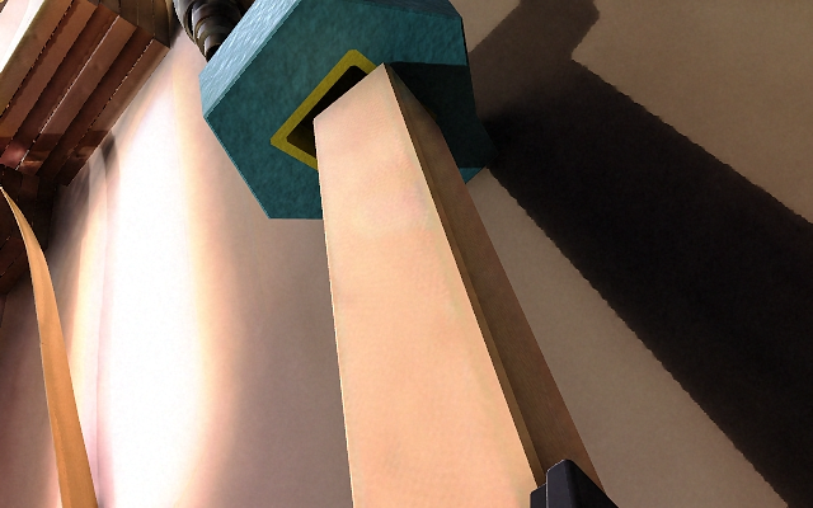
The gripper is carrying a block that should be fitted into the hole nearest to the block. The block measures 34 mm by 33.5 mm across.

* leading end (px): (377, 124)
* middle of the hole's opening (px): (356, 129)
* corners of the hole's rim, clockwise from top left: (353, 63), (424, 119), (359, 183), (283, 139)
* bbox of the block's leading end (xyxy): [311, 59, 440, 179]
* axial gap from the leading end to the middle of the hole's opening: 4 mm
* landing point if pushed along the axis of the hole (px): (374, 118)

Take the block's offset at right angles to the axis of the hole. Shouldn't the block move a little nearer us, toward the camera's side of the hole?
No

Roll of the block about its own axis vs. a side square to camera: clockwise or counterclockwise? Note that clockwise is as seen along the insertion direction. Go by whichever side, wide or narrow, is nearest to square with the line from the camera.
counterclockwise

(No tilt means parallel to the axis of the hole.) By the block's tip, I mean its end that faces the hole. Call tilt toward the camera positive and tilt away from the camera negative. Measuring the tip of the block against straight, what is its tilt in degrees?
-10°

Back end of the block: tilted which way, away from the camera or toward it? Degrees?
Toward the camera, 10°

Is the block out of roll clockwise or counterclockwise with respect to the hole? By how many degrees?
clockwise, 9°

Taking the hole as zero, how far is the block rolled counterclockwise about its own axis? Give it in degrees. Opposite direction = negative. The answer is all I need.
-9

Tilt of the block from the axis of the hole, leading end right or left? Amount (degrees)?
right, 4°

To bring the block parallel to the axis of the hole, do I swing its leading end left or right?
left

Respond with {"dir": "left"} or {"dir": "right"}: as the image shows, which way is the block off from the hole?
{"dir": "right"}

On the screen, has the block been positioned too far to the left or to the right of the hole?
It has been positioned too far to the right.
